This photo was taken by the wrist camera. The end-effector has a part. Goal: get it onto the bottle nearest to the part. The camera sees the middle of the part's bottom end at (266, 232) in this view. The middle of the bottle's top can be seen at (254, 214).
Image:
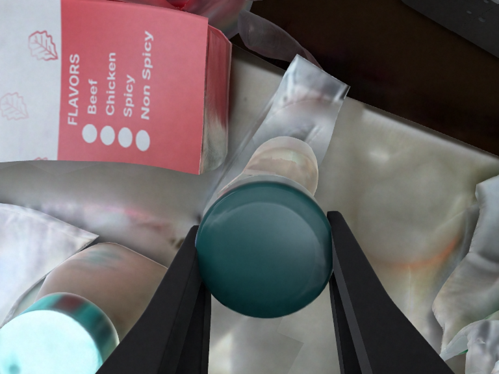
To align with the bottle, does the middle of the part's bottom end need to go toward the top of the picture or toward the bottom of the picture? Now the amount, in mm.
Up, 0.6 mm

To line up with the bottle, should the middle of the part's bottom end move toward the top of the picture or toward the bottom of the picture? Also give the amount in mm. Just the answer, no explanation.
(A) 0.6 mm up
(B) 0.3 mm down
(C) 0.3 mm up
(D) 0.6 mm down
A

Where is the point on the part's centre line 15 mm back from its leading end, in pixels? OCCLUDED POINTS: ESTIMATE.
(265, 246)

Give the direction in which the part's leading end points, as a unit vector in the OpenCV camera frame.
[0.06, -0.13, 0.99]

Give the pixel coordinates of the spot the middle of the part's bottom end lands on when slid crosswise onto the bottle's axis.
(249, 230)

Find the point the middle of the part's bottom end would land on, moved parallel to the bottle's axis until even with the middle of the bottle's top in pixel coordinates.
(268, 216)
